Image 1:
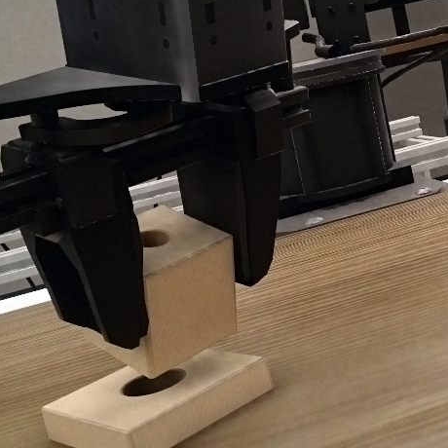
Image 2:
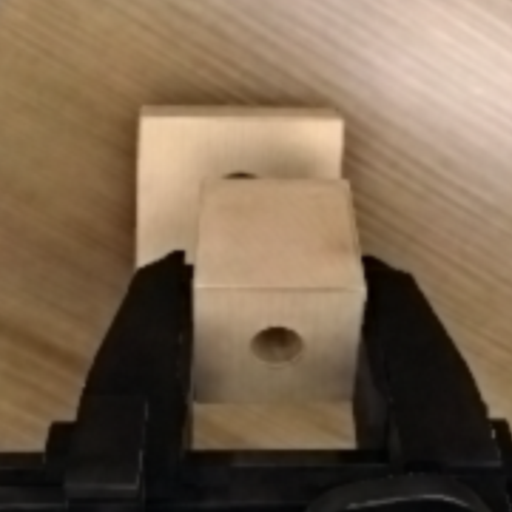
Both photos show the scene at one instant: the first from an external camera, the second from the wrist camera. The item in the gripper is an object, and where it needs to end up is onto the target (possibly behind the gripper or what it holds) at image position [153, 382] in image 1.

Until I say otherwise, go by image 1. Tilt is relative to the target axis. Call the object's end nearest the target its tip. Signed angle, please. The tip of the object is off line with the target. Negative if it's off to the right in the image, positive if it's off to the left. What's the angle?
8°
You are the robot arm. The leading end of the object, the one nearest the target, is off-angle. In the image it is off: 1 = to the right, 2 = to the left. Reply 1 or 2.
2
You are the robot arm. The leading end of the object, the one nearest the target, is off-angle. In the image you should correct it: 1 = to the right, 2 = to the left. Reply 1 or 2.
1
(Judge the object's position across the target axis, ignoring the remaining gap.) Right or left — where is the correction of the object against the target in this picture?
Left
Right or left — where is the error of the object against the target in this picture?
Right
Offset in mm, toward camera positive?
-3.5 mm
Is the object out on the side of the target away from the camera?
Yes
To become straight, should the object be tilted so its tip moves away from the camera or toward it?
It should be tilted so its tip moves toward the camera.
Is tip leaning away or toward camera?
away
